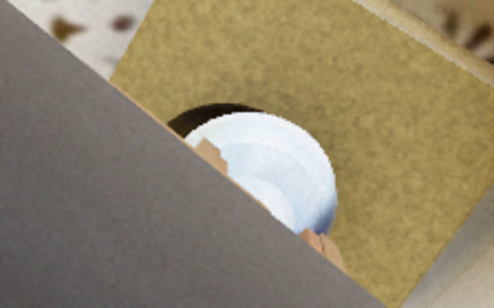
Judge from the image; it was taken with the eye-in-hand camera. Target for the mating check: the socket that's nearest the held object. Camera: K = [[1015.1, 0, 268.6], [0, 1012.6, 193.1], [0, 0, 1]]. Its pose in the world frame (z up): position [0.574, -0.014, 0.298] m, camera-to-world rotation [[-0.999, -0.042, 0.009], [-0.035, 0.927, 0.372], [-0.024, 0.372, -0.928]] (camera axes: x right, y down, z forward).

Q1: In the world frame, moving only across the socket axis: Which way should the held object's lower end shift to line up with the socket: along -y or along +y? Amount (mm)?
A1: +y, 6.2 mm
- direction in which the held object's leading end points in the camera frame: [0.03, -0.39, 0.92]
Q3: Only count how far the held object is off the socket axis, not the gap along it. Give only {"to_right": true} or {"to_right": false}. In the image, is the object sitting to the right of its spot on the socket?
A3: {"to_right": true}
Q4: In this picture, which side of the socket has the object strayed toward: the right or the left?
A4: It has strayed toward the right.
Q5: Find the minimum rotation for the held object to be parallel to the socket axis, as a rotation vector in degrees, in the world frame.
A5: [1, 0, 0]
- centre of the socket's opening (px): (226, 187)
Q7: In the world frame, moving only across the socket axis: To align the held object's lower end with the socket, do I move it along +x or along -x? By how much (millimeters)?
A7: +x, 5.7 mm
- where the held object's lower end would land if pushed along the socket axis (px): (253, 161)
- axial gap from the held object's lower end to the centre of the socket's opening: 18.8 mm
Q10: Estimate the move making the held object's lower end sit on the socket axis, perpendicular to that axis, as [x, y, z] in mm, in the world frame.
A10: [5.7, 6.2, 0.0]
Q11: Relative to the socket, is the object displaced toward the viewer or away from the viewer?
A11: Toward the viewer
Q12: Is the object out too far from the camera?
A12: No
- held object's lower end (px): (250, 194)
